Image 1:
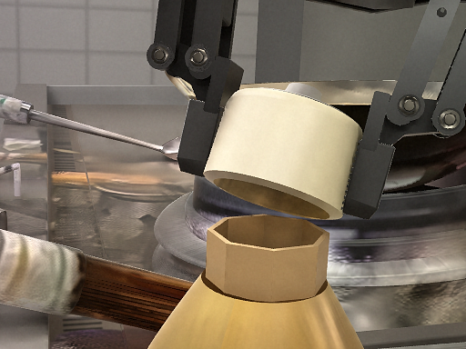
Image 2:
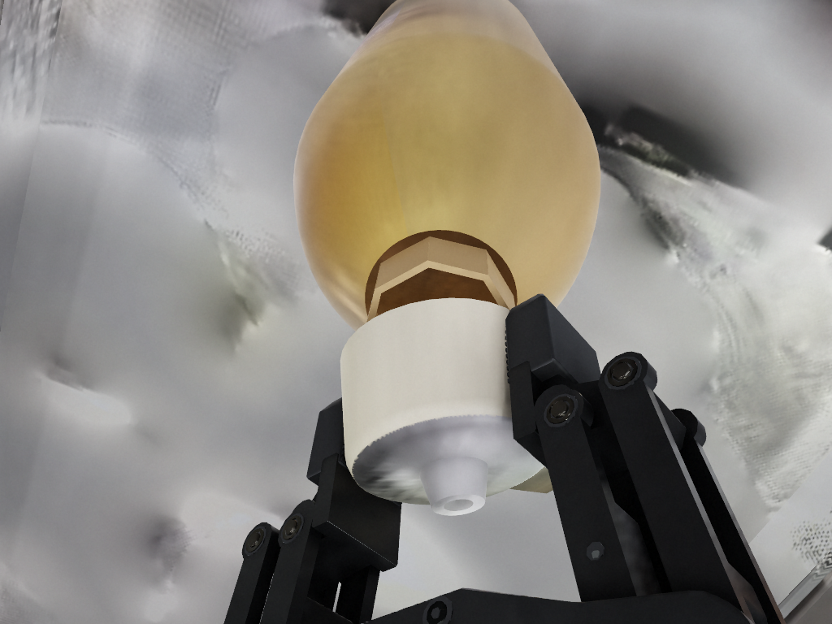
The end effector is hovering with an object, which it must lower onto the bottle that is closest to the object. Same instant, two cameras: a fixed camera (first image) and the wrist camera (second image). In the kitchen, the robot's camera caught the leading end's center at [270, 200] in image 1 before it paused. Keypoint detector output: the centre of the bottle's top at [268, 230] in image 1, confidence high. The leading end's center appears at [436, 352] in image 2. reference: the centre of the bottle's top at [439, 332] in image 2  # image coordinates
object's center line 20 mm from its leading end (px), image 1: [293, 127]
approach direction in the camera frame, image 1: [-0.04, 0.97, 0.22]
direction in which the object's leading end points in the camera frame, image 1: [-0.30, 0.94, -0.17]
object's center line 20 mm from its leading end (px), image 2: [449, 446]
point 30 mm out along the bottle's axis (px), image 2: [435, 418]
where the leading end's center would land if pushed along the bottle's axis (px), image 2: [437, 331]
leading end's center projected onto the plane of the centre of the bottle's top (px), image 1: [269, 231]
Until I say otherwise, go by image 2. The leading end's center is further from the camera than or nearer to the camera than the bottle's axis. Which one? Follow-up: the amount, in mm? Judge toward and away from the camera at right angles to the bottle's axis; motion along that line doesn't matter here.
0 mm
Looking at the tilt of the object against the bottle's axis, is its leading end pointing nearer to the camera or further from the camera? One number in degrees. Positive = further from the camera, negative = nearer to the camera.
-26
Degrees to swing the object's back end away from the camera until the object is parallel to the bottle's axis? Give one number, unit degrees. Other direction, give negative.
-26
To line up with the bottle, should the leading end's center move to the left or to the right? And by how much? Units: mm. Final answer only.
0 mm
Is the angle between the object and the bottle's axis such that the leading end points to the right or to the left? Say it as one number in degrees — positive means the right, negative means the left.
-8
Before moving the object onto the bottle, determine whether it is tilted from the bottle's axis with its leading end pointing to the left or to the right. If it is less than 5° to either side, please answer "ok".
left
